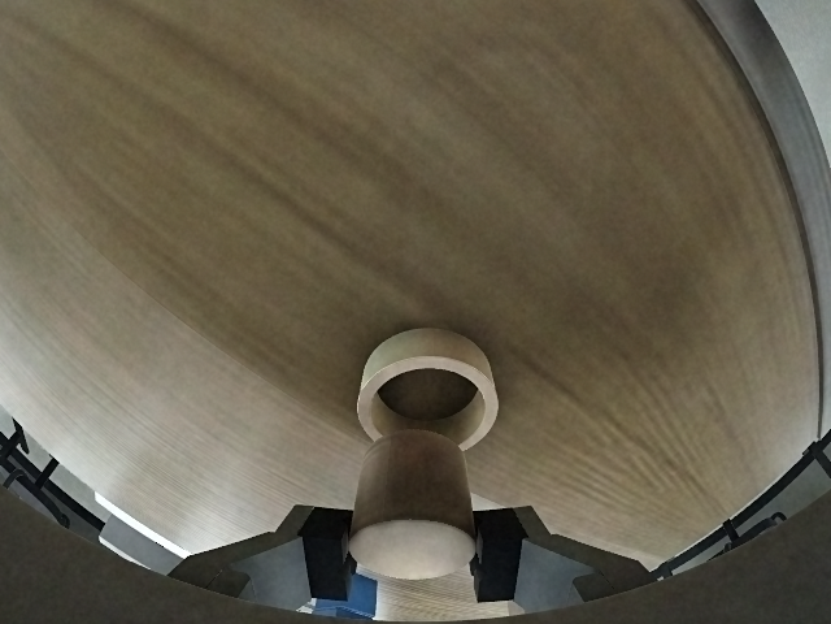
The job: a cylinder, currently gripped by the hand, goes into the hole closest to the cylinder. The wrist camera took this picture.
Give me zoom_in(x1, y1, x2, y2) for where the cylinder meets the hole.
zoom_in(230, 274, 580, 624)
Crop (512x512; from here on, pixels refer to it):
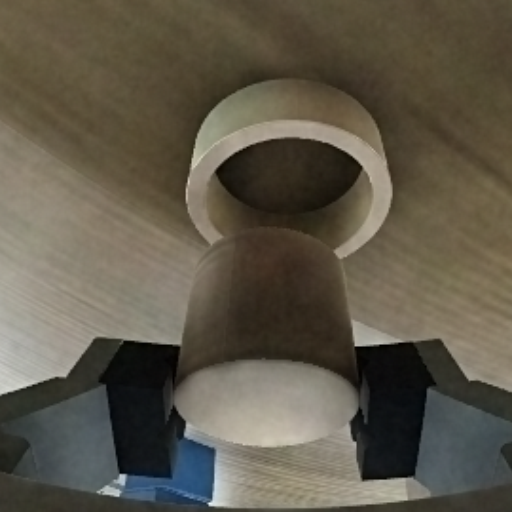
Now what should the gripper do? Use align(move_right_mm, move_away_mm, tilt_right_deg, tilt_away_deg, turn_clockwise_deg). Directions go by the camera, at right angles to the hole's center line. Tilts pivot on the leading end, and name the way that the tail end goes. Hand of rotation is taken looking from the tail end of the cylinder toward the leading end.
align(4.0, -10.7, 0, 6, 0)
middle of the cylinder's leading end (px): [269, 281]
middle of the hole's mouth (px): [289, 205]
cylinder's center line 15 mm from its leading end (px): [268, 342]
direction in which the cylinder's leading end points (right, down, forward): [0.01, -0.37, 0.93]
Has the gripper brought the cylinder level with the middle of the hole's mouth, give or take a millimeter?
no
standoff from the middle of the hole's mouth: 10.4 mm
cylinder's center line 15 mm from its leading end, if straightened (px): [268, 346]
